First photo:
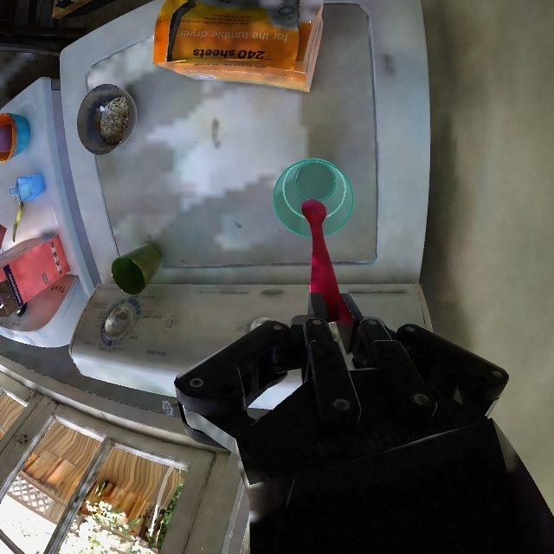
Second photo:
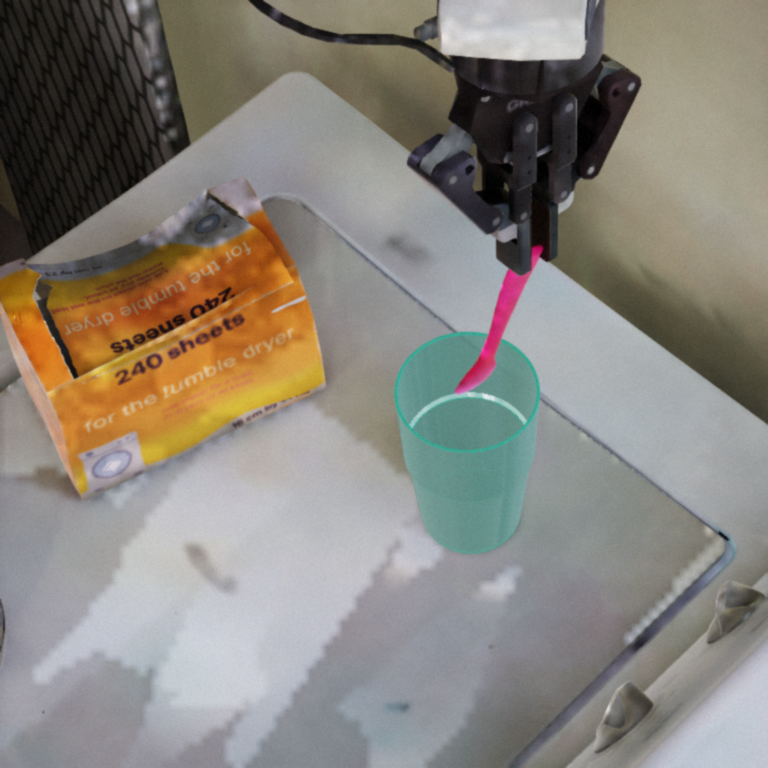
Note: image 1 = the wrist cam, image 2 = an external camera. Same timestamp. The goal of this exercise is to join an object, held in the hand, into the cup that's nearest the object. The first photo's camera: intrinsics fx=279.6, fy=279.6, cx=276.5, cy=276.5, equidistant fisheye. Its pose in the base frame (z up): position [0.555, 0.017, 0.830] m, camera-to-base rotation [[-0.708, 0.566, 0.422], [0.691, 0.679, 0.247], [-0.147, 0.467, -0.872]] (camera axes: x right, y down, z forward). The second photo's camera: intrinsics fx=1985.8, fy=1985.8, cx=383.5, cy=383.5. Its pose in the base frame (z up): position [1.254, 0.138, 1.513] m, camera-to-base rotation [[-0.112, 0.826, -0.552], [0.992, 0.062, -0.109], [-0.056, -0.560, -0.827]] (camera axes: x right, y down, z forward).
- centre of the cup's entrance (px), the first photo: (313, 199)
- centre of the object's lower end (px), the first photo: (313, 199)
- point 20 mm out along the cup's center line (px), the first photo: (312, 203)
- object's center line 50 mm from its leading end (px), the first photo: (316, 223)
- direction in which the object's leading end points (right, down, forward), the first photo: [0.05, -0.67, 0.74]
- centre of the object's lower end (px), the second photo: (466, 389)
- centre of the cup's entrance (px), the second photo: (467, 390)
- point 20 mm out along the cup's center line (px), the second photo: (466, 371)
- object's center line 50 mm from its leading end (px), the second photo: (484, 351)
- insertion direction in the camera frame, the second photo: [0.06, 0.56, 0.83]
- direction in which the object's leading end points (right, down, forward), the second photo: [-0.17, 0.44, 0.88]
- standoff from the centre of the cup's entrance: 1.0 mm
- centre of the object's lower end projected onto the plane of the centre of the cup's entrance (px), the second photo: (466, 390)
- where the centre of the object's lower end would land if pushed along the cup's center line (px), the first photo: (313, 199)

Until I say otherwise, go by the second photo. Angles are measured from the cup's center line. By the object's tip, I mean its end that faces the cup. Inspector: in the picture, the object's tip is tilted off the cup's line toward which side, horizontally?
Left

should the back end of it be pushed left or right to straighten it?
left

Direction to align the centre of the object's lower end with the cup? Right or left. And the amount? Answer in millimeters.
right, 0.1 mm

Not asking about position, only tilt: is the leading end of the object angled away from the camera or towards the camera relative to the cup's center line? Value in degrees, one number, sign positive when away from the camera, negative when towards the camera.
7

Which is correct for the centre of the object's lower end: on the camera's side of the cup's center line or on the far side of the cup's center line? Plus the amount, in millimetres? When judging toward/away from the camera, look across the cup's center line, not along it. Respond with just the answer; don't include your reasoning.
0.0 mm

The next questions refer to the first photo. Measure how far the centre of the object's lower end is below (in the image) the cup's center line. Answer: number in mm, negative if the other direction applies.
-0.1
